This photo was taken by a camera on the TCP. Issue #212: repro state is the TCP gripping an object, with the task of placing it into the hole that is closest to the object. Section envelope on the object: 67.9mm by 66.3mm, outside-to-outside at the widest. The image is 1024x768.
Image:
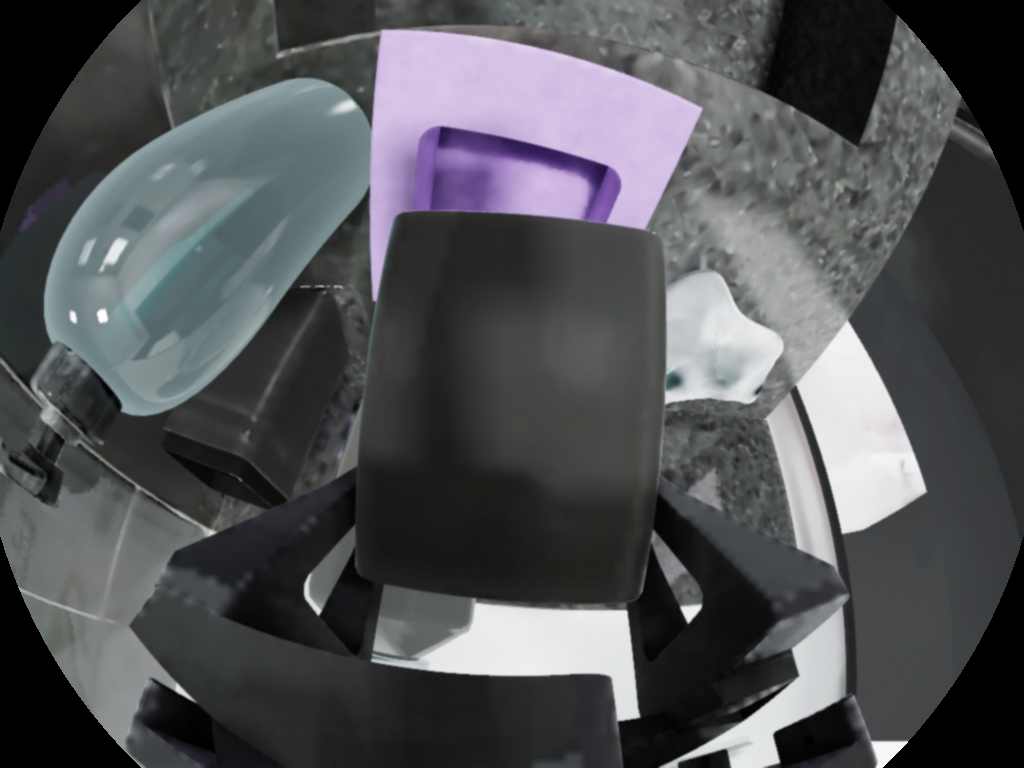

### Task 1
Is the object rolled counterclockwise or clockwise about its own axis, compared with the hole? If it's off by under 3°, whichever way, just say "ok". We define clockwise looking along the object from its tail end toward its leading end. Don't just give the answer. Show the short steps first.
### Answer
Across its leading end, its midline runs from (417, 264) to (631, 282)
Matched to the hole, that would run from (414, 256) to (625, 288)
So it's rolled about 10° counterclockwise
Answer: Counterclockwise
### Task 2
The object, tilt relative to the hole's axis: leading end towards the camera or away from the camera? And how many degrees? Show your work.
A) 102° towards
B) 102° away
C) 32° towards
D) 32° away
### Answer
If it were straight, the object would be seen about 34° from end-on
It's seen about 66° from end-on
Its tail end leans 66 - 34 = 32° away from the camera, so its leading end points towards the camera
Answer: C
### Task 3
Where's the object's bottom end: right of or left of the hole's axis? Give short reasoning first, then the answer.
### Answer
Leading end at (525, 269), hole at (503, 227)
Gap along the axis ≈ 25.2 mm
Pushed straight in, it lands at (529, 231)
Its miss has a component of 25.8 px right
Scale that way ≈ 2.77 px/mm
Offset = 25.8 / 2.77 = 9.3 mm
Answer: Right
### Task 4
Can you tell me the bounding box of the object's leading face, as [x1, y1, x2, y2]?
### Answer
[385, 209, 672, 311]
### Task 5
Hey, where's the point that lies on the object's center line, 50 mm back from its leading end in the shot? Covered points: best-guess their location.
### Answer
(511, 434)
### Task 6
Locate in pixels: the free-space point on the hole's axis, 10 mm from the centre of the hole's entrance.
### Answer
(500, 241)
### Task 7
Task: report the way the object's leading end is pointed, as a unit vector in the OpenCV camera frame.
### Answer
[0.08, -0.99, 0.10]
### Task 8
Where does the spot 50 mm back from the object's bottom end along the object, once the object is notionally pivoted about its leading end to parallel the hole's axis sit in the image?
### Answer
(509, 403)
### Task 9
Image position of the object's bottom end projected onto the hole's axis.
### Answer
(495, 265)
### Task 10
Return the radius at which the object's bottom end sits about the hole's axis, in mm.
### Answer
9.3 mm
